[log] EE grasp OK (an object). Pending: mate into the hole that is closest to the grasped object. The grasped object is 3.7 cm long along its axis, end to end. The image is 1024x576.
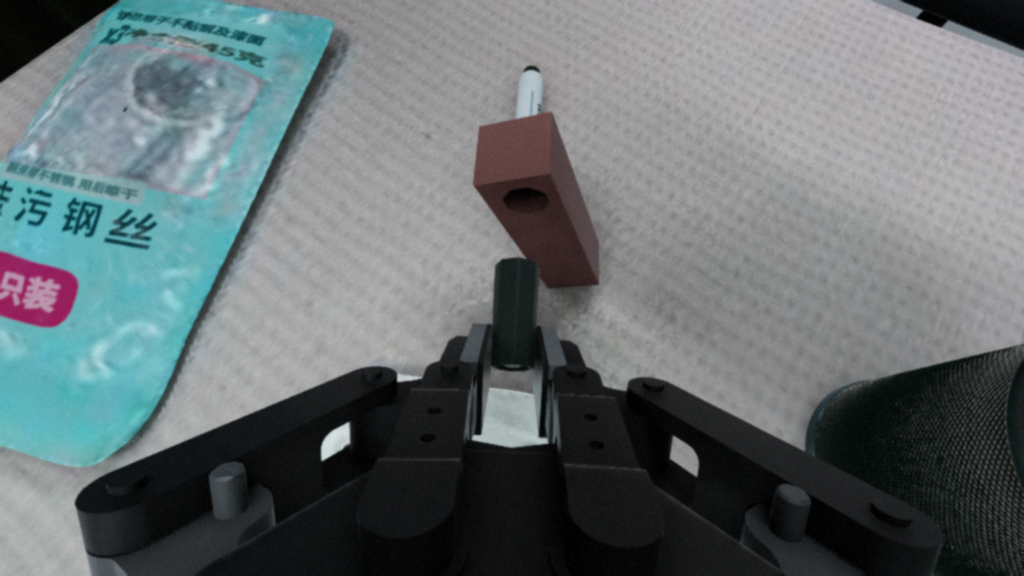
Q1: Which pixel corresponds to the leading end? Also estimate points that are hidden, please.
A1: (517,266)
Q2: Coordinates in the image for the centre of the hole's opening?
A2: (526,201)
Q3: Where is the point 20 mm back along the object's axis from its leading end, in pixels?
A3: (514,319)
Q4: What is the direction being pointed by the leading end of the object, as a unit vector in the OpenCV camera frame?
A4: [0.05, -0.93, 0.37]
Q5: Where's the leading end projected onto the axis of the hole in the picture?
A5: (522,259)
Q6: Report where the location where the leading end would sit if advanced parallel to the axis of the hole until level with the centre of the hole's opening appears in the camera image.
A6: (520,210)
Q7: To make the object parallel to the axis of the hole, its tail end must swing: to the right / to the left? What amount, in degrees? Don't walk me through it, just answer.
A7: 1 degree left
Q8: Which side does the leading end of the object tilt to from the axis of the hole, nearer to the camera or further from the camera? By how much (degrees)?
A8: 0 degrees
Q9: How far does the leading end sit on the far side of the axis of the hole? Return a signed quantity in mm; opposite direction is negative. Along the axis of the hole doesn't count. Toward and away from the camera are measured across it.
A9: 6.5
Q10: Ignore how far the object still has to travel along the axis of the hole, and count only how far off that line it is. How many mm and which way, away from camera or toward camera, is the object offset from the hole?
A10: 6.5 mm away from the camera.
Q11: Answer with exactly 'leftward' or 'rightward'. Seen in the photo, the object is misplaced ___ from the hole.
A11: leftward
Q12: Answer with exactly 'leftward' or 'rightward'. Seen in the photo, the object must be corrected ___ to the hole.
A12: rightward
